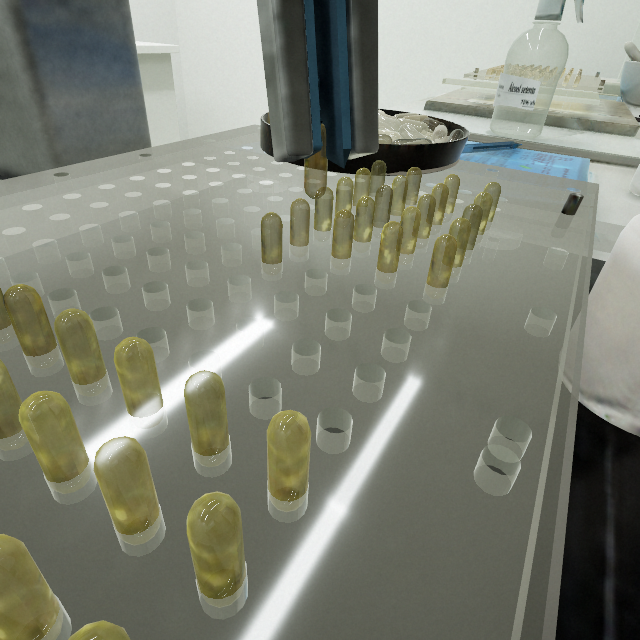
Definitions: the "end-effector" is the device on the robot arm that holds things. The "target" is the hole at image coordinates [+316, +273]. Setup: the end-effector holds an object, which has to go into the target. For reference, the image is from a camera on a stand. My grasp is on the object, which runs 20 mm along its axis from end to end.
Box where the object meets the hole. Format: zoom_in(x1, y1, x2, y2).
zoom_in(220, 130, 410, 320)
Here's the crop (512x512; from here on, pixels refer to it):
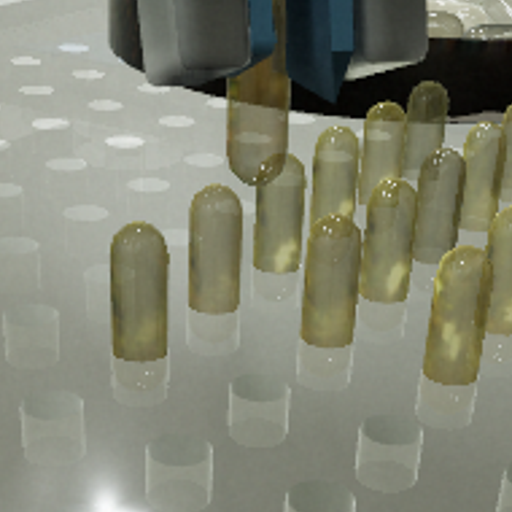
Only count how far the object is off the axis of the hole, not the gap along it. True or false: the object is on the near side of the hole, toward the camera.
False
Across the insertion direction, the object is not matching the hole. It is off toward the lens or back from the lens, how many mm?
Back from the lens, 8 mm.
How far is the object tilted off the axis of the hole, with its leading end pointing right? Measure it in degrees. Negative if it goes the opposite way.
1
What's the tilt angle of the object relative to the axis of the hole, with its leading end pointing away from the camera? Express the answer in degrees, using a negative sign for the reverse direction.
-3
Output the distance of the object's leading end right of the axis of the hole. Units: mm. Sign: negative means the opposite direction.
-1
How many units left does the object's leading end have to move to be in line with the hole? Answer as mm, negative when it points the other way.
-1
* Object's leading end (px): (256, 185)
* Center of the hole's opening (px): (259, 387)
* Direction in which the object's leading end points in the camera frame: [-0.03, 0.86, 0.51]
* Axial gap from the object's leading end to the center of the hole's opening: 19 mm
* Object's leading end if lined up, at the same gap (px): (269, 214)
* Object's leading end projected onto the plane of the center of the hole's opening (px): (248, 351)
